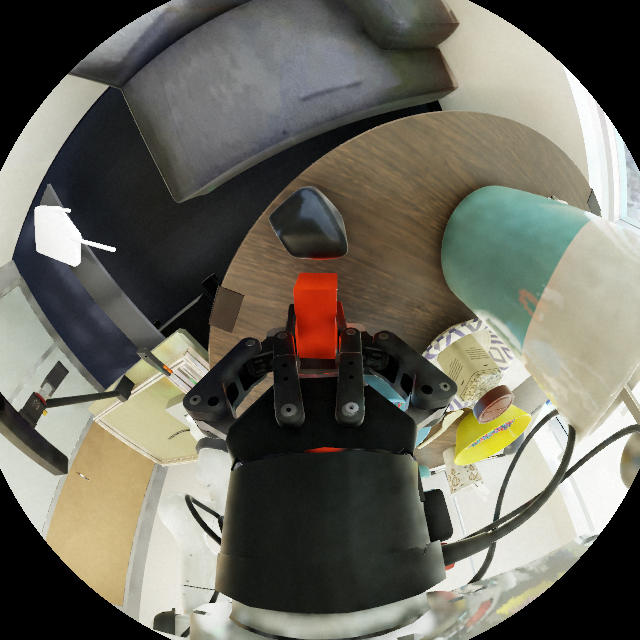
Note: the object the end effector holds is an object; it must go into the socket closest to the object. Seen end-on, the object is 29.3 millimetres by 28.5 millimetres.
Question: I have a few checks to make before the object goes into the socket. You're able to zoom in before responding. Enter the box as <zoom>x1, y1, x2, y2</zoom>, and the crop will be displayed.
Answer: <zoom>230, 250, 390, 410</zoom>
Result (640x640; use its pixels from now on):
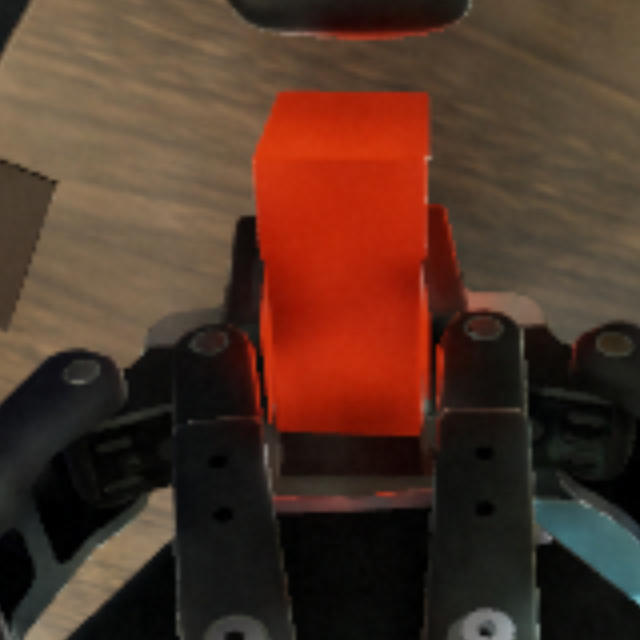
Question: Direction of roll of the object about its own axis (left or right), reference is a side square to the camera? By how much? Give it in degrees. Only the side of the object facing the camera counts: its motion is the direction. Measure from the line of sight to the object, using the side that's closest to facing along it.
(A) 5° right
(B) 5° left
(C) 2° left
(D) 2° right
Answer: B
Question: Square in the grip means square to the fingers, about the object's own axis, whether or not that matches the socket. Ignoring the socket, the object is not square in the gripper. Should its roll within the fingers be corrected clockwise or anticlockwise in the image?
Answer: Anticlockwise
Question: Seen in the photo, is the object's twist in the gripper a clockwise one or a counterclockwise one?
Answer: It's a clockwise twist.
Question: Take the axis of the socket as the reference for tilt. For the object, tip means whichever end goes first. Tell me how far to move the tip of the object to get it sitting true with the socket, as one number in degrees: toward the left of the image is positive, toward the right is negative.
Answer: 3°
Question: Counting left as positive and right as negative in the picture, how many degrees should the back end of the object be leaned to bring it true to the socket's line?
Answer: -3°
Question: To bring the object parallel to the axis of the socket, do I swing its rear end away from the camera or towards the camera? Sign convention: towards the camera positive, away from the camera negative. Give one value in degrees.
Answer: 0
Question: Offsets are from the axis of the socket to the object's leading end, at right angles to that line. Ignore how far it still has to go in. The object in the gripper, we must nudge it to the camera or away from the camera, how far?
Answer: To the camera, 8.8 mm.
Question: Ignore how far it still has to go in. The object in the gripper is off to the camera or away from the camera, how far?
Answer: Away from the camera, 8.8 mm.
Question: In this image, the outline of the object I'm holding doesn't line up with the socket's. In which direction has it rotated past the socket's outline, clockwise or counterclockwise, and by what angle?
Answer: Clockwise, 7°.
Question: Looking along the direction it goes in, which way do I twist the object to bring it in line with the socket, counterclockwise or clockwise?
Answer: Twist it 7° counterclockwise.
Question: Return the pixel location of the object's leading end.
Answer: (353, 388)
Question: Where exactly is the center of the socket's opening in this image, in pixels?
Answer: (353, 423)
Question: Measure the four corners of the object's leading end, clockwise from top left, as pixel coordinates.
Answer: (293, 343), (424, 347), (421, 438), (275, 433)
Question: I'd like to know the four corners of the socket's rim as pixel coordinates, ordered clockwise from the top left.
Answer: (280, 375), (420, 375), (434, 476), (278, 477)
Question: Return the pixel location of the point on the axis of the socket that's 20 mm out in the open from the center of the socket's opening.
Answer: (357, 344)
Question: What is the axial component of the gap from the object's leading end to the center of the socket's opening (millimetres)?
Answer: 1.8 mm
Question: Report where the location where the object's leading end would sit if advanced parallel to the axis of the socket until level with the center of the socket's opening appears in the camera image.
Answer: (353, 394)
